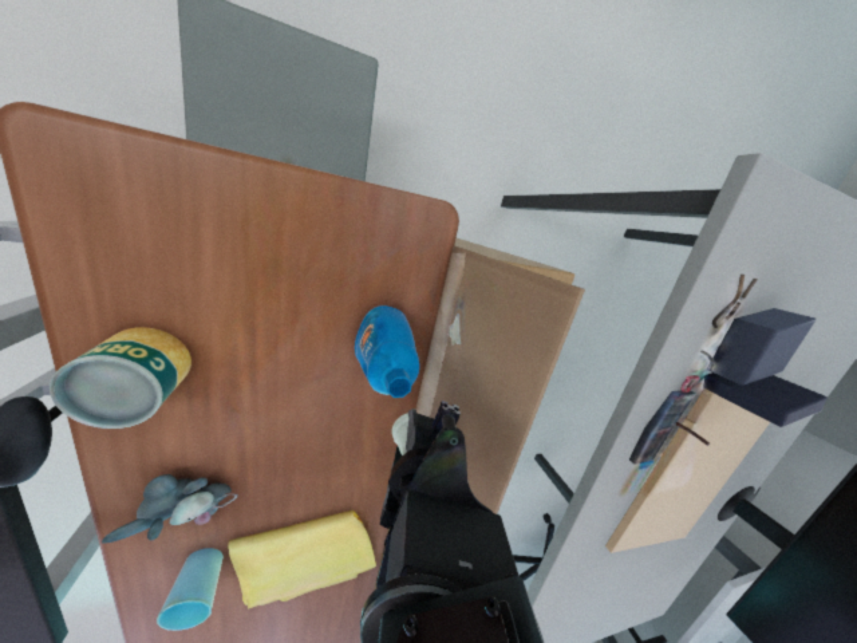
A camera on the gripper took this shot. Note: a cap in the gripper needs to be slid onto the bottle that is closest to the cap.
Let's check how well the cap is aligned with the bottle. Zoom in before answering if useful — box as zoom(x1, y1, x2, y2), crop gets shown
zoom(320, 330, 460, 470)
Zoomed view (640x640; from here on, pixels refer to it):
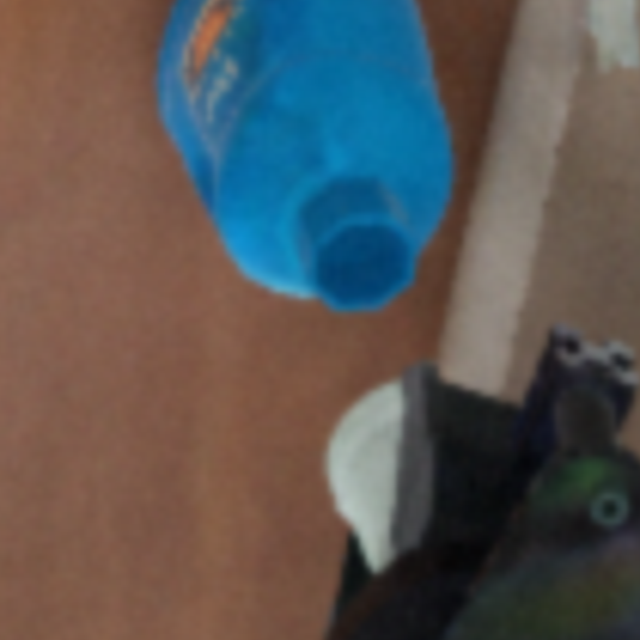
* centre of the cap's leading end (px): [407, 445]
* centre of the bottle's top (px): [362, 263]
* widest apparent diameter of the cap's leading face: 166 px
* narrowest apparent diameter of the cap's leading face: 130 px
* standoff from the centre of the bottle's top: 3.05 cm
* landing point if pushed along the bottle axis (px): [368, 327]
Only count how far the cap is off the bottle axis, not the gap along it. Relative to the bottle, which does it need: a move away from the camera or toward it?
toward
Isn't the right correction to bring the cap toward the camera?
Yes
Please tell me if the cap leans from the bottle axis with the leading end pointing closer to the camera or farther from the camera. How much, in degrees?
4 degrees farther
